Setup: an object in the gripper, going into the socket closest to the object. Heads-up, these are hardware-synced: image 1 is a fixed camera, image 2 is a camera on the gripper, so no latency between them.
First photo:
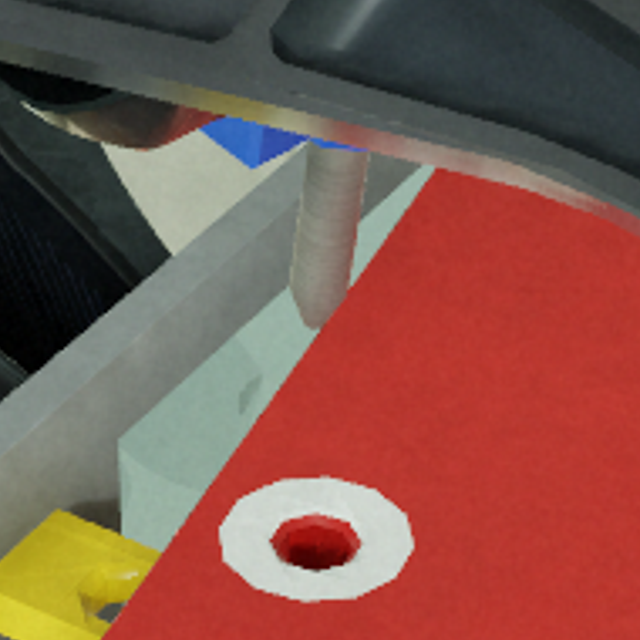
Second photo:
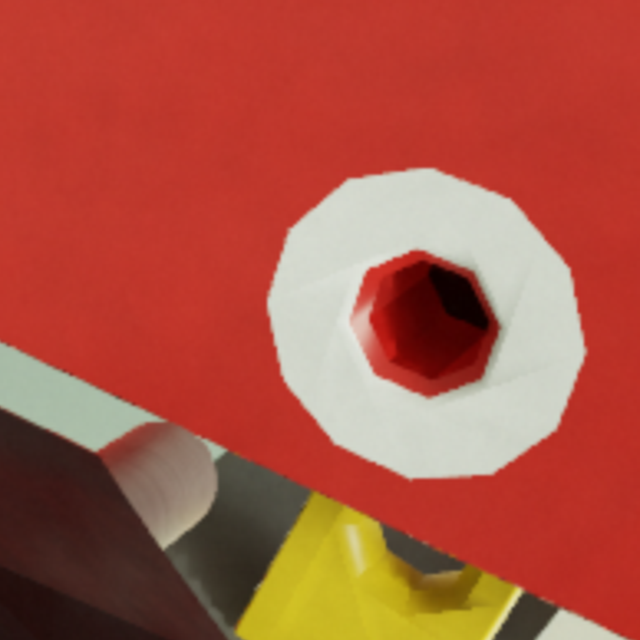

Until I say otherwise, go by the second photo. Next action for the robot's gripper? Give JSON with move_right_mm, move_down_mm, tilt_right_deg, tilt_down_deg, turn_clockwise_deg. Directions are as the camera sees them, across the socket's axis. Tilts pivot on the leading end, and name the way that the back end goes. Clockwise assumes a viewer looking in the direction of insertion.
{"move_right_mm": 4.2, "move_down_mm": -1.3, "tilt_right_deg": -6, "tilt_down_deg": 6, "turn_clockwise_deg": 0}
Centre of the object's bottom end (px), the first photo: (313, 324)
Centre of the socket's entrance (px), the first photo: (316, 537)
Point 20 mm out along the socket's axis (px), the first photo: (319, 385)
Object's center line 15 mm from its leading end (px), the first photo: (329, 211)
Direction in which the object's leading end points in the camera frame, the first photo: [-0.10, 0.72, 0.68]
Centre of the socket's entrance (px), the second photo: (419, 326)
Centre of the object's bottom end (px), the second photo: (193, 454)
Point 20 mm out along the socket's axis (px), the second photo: (297, 422)
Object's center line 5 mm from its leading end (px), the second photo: (163, 476)
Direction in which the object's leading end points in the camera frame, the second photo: [0.46, -0.16, 0.87]
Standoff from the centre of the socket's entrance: 24.5 mm
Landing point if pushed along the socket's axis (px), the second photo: (354, 334)
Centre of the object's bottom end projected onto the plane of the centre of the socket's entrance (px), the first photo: (309, 511)
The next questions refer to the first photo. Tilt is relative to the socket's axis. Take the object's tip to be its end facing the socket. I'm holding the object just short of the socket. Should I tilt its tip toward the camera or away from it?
Toward the camera.
